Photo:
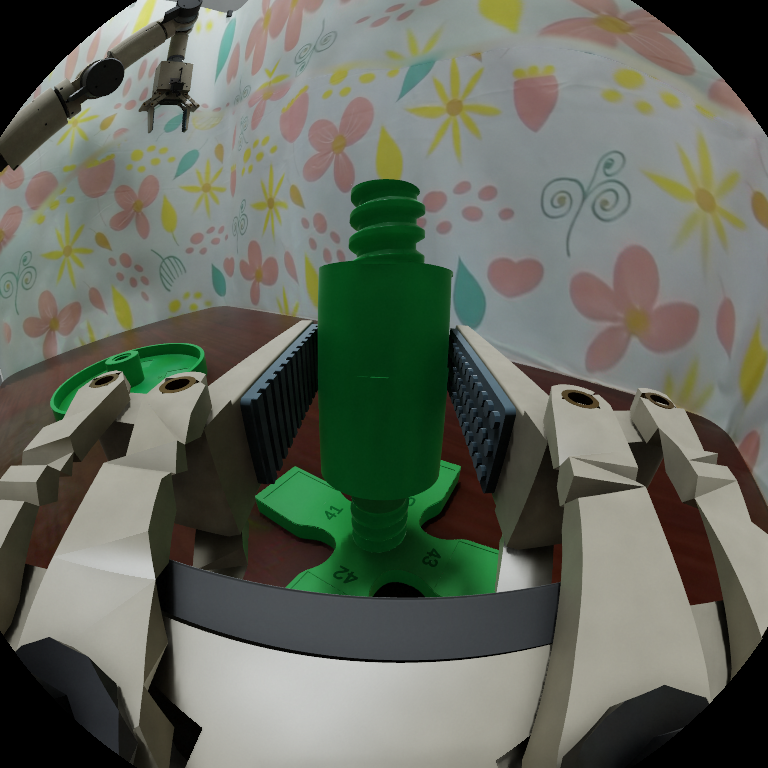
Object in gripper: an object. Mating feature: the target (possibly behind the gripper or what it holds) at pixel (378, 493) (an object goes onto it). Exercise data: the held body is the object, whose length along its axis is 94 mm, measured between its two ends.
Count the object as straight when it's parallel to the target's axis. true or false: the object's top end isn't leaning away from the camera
false
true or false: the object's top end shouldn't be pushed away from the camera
true
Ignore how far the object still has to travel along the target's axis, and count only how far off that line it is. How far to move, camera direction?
3 mm away from the camera.
